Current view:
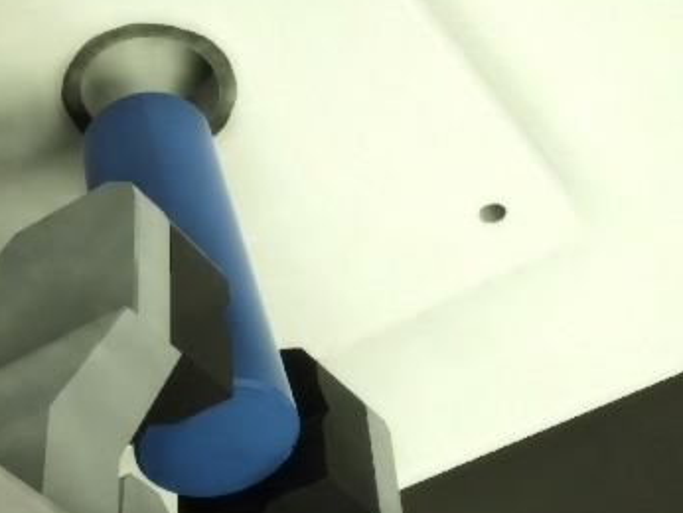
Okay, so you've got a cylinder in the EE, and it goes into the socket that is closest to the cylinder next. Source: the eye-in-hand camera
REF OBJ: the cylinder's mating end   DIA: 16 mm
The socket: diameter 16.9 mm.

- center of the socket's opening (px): (149, 92)
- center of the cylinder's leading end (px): (146, 144)
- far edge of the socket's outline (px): (149, 145)
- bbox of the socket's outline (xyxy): [80, 37, 219, 144]
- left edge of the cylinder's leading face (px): (80, 149)
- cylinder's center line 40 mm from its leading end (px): (204, 376)
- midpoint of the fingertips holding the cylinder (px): (201, 318)
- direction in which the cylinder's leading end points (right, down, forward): [-0.18, -0.58, 0.79]
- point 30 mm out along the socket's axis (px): (148, 270)
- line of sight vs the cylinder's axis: 36 deg
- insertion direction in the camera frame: [-0.03, -0.67, 0.74]
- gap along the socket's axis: 5.7 mm
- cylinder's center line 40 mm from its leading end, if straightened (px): (143, 408)
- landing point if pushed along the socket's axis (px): (146, 114)
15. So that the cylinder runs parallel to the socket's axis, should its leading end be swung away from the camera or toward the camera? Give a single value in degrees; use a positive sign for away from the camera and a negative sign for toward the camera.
-6
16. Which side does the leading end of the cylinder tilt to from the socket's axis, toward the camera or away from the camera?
away
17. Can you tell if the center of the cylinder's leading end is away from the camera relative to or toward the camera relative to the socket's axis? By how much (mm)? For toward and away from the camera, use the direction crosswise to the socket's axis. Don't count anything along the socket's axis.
away, 3.5 mm
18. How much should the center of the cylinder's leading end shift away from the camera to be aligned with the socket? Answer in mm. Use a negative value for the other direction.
-3.5
